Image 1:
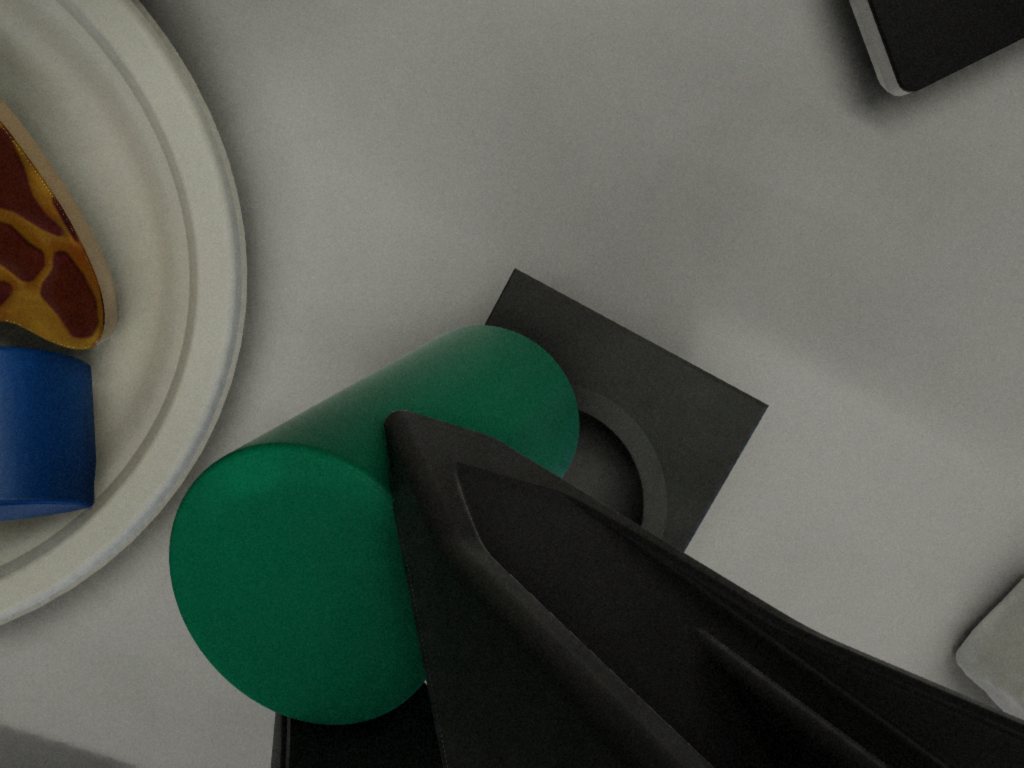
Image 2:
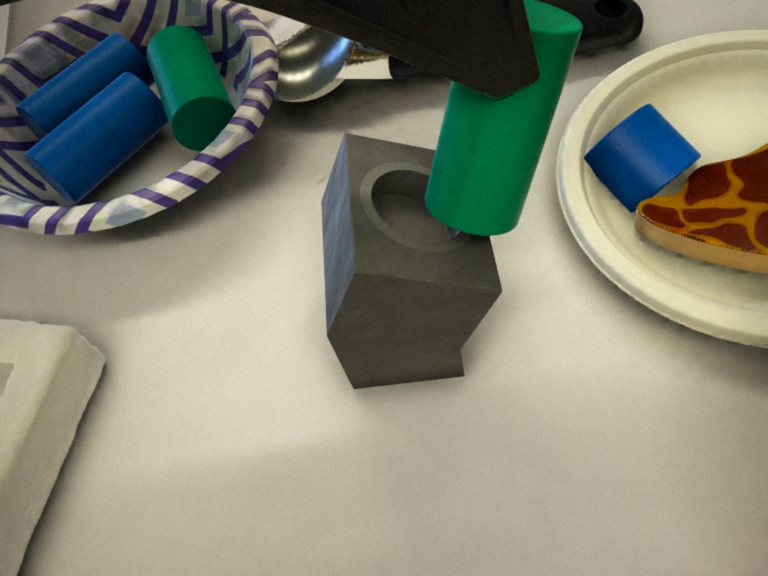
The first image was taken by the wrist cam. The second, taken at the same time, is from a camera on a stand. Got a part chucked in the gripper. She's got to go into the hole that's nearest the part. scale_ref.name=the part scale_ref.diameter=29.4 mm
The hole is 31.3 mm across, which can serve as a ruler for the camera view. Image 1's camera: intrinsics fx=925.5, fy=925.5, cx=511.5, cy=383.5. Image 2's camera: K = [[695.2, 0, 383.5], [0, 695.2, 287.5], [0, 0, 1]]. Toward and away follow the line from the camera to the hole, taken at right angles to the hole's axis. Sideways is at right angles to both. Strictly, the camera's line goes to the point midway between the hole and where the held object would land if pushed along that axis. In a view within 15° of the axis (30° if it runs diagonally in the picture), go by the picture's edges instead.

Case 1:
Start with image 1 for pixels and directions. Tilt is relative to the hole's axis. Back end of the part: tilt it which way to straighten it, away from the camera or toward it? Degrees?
Toward the camera, 5°

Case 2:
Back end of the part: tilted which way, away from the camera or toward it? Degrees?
Away from the camera, 5°

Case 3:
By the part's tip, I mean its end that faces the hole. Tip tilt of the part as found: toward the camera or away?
As found, the tip is tilted 5° toward the camera.

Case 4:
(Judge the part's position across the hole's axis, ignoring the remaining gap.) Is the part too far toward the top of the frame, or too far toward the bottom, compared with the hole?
Too far toward the top

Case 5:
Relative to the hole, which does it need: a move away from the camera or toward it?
toward

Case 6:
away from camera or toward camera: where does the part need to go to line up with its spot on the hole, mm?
toward camera, 4.1 mm

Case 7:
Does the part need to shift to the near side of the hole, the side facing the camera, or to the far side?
near

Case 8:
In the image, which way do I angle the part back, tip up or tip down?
Tip down
